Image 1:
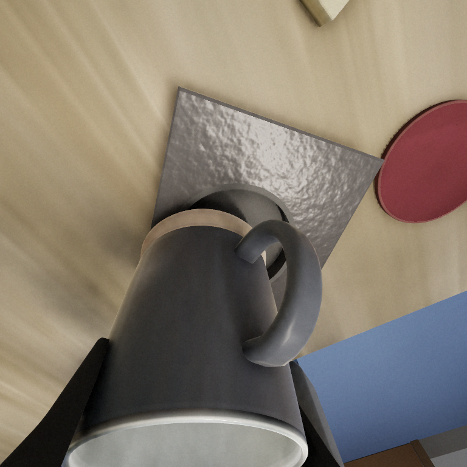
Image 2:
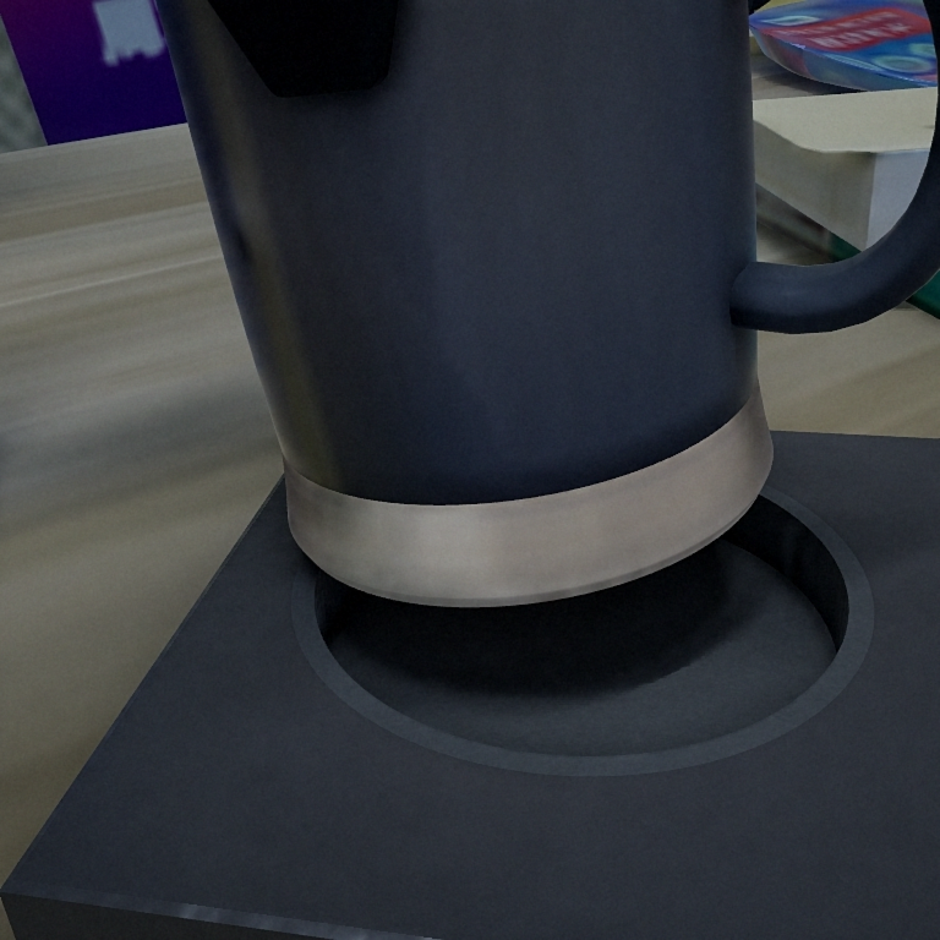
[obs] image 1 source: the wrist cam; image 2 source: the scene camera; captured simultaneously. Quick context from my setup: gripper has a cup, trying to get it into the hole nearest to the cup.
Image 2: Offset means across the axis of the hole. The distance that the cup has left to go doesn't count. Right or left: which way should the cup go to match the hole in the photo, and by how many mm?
Right, 8.0 mm

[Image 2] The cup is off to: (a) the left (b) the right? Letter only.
a

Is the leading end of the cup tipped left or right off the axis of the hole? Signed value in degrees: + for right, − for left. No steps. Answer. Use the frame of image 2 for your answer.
7

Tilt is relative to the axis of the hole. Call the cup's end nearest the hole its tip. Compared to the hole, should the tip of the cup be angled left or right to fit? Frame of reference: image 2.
Left.

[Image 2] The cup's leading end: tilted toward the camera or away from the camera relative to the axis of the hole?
toward

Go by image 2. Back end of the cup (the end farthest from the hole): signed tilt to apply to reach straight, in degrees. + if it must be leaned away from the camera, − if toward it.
-2°

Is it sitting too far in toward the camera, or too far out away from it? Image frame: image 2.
Too far out away from it

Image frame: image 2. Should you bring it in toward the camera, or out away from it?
In toward the camera

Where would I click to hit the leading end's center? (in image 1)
(204, 260)

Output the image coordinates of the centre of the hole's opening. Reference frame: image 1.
(233, 247)

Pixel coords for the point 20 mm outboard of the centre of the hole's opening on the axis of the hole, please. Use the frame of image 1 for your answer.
(236, 264)

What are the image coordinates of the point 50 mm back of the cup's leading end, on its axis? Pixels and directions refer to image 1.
(200, 325)

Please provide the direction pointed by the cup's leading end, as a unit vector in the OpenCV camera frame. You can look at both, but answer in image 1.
[-0.04, -0.59, 0.81]

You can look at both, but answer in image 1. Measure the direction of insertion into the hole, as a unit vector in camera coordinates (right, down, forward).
[-0.10, -0.48, 0.87]

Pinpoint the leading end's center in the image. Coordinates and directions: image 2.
(527, 481)

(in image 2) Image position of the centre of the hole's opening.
(575, 574)

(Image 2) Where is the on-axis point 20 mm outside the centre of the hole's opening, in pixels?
(576, 466)

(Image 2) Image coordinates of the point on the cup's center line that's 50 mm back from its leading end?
(479, 197)

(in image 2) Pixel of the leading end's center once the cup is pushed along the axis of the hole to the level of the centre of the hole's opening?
(527, 513)

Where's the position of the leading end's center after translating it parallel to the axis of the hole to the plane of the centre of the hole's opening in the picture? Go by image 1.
(204, 254)
